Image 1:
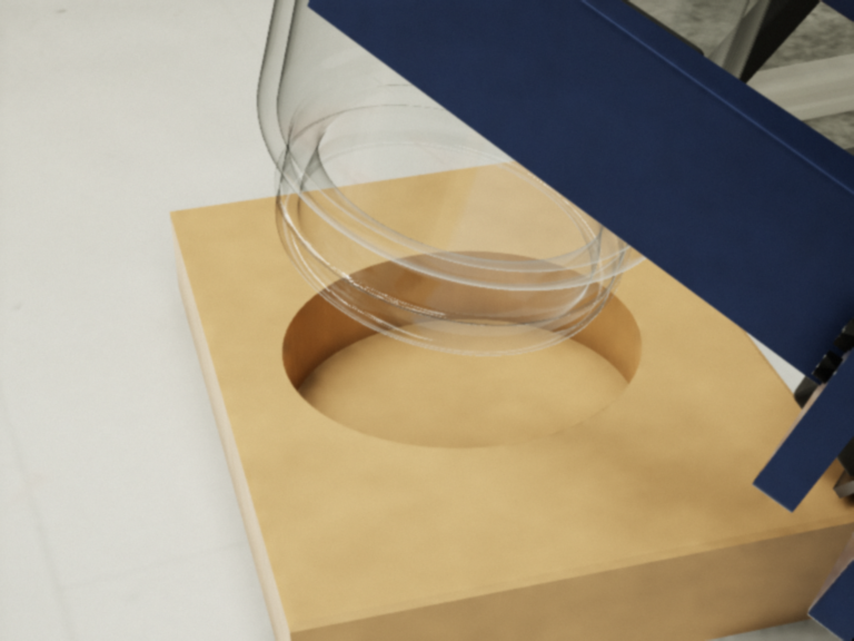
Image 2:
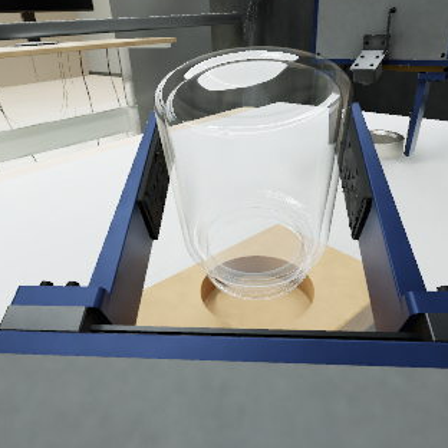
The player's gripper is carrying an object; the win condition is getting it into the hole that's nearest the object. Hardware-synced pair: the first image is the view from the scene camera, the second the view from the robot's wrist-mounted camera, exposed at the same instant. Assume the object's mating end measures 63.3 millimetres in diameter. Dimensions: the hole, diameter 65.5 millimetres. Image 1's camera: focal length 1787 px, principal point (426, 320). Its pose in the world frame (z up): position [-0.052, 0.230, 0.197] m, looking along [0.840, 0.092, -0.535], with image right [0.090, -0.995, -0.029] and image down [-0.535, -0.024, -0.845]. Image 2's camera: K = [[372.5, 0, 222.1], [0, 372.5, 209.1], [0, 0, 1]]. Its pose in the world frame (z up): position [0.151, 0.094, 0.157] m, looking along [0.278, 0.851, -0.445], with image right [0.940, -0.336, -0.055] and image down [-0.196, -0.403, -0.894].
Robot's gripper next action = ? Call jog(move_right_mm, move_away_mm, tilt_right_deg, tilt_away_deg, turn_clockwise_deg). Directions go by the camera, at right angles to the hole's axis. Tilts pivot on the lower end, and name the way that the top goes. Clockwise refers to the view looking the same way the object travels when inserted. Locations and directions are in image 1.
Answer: jog(2.7, -1.2, -15, 8, 0)
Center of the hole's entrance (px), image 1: (461, 341)
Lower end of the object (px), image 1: (443, 242)
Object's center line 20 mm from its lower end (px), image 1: (470, 151)
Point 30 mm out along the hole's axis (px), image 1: (458, 196)
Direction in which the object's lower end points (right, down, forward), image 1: [-0.22, 0.74, 0.63]
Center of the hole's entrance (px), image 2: (256, 287)
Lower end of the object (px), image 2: (255, 255)
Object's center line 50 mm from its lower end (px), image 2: (254, 186)
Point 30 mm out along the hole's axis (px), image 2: (255, 243)
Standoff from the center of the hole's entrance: 20.3 mm
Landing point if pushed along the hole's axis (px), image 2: (256, 284)
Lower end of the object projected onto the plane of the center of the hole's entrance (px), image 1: (446, 338)
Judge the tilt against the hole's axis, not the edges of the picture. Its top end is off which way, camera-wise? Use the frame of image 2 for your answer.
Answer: Toward the camera.
